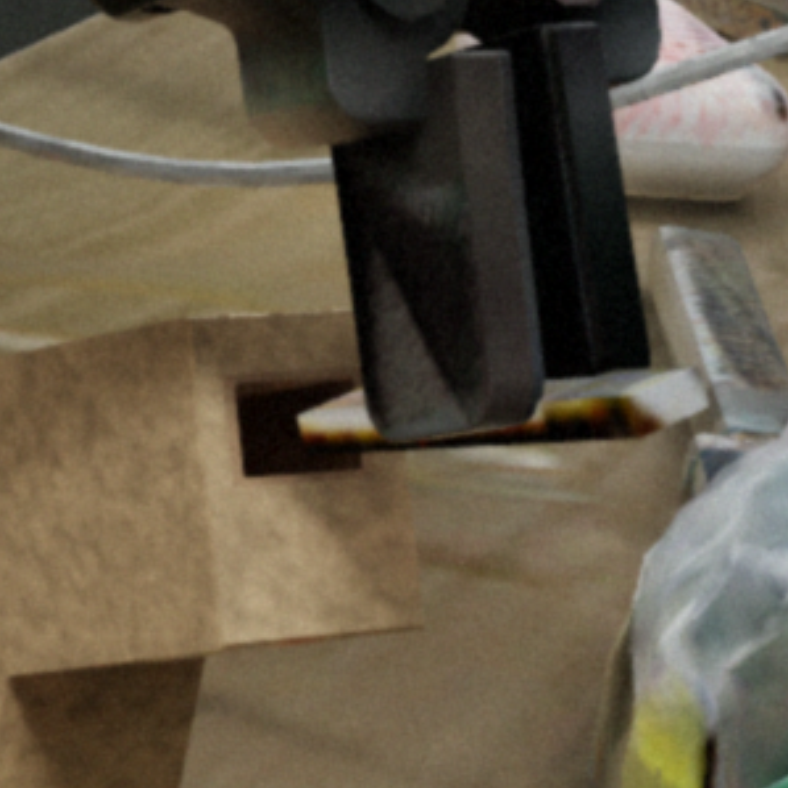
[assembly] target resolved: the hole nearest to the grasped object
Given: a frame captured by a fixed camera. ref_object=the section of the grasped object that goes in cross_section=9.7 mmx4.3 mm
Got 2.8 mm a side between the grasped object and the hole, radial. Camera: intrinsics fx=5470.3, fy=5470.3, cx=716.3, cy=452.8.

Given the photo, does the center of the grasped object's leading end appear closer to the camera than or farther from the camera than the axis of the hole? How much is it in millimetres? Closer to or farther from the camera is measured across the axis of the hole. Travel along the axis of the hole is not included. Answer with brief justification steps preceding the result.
Leading end at x=332, y=421, hole at x=298, y=426
Gap along the axis ≈ 5.7 mm
Pushed straight in, it lands at x=300, y=426
Its miss has a component of 1.1 px farther from the camera
Scale that way ≈ 7.83 px/mm
Offset = 1.1 / 7.83 = 0.1 mm
Answer: farther, 0.1 mm
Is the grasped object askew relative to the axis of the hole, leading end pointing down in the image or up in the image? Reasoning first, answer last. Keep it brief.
Leading end at x=332, y=421
50 mm back along its center line: x=627, y=401
If it were straight, that would be at x=633, y=367
The difference has a component of 32.7 px down in the image
At about 10.41 px/mm, that's 32.7 / 10.41 = 3.1 mm
Its rear end leans asin(3.1 / 50) = 4° that way, so its leading end points up in the image
Answer: up
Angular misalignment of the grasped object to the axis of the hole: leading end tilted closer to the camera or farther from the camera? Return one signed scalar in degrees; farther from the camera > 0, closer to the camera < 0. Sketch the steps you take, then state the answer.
If it were straight, the grasped object would be seen about 36° from end-on
It's seen about 35° from end-on
Its rear end leans 36 - 35 = 1° closer to the camera, so its leading end points farther from the camera
Answer: 1
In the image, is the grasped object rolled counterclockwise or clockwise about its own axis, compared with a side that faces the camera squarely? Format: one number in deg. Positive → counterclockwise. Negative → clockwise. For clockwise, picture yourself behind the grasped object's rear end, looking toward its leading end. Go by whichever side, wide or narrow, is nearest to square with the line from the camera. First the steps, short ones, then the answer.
Across its leading end, its midline runs from x=326, y=401 to x=338, y=440
Square to the camera, that would run from x=330, y=400 to x=333, y=442
So it's rolled about 16° counterclockwise
Answer: 16
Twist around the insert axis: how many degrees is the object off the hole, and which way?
16°, counterclockwise
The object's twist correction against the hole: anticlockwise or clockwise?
The twist correction is clockwise.
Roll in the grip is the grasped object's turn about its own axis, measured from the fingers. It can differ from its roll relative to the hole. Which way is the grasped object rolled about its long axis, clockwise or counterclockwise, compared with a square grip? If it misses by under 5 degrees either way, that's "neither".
counterclockwise
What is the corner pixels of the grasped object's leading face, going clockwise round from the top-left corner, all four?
x=291, y=415, x=360, y=386, x=372, y=426, x=303, y=455
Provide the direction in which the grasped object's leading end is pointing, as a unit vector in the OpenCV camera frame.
[-0.62, 0.03, 0.78]
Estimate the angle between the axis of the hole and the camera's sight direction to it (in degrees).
36 degrees
